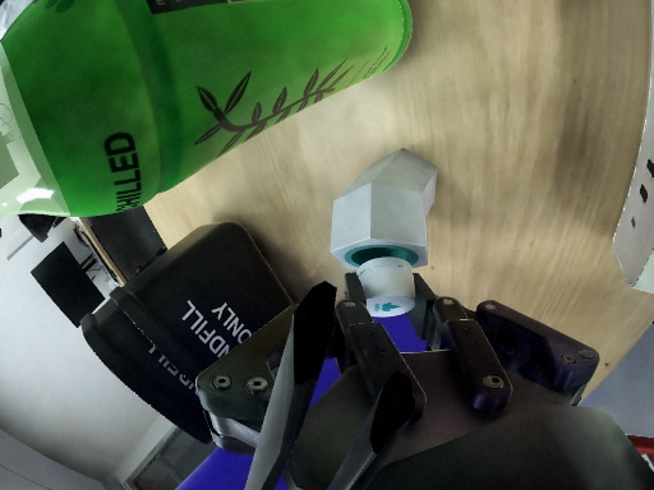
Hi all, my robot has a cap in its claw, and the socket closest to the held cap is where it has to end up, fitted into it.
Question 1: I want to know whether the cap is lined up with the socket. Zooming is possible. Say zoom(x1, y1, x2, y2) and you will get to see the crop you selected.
zoom(320, 190, 460, 330)
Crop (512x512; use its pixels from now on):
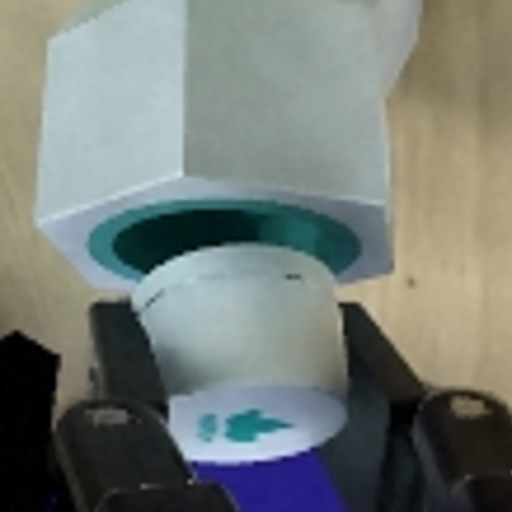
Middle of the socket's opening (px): (223,251)
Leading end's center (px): (234,296)
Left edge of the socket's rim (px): (111,249)
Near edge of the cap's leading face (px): (233,243)
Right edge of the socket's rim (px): (335,252)
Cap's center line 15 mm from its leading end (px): (242,389)
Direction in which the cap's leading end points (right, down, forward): [0.02, -0.83, 0.55]
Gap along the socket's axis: 8.0 mm
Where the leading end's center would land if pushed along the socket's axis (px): (235,244)
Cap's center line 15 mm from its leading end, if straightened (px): (232,396)
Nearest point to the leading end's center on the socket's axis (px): (222,301)

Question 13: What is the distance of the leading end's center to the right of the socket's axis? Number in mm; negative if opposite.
1.7

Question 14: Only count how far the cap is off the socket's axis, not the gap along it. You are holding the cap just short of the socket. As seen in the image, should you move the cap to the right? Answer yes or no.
No

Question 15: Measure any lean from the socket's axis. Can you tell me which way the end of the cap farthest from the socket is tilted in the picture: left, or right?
Right

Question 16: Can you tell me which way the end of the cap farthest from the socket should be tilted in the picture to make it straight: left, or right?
Left

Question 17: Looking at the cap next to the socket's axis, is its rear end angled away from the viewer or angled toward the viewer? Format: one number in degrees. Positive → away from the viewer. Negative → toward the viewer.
-11

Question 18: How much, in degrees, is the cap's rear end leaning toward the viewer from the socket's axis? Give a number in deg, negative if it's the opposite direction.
11
